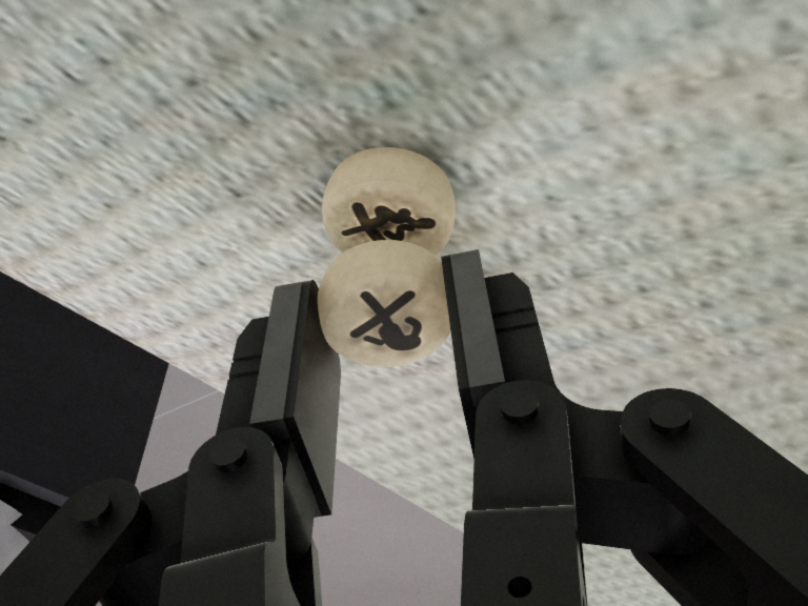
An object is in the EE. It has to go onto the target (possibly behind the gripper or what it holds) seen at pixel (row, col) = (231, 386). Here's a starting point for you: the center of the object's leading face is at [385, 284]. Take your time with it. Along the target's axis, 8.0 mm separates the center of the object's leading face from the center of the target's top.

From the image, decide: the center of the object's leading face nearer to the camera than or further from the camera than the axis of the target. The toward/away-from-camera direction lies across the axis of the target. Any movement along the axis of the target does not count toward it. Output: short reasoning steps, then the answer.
Leading end at [385, 284], target at [386, 231]
Gap along the axis ≈ 8.0 mm
Pushed straight on, it lands at [388, 252]
Its miss has a component of 20.2 px further from the camera
Scale that way ≈ 3.48 px/mm
Offset = 20.2 / 3.48 = 5.8 mm
Answer: further

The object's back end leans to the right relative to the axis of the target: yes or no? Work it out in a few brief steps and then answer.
Leading end at [385, 284]
10 mm back along its center line: [387, 323]
If it were straight, that would be at [380, 328]
The difference has a component of 6.6 px to the right
At about 5.62 px/mm, that's 6.6 / 5.62 = 1.2 mm
Its back end leans asin(1.2 / 10) = 7° that way, so its leading end points to the left
Answer: yes

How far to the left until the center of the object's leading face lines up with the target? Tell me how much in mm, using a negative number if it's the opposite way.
0.8

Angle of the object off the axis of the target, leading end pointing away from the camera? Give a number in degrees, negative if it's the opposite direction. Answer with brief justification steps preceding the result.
If it were straight, the object would be seen about 52° from end-on
It's seen about 44° from end-on
Its back end leans 52 - 44 = 8° nearer to the camera, so its leading end points further from the camera
Answer: 8
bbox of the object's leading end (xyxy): [320, 236, 449, 328]
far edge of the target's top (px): [382, 271]
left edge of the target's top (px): [322, 224]
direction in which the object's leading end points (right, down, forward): [-0.06, -0.71, 0.70]
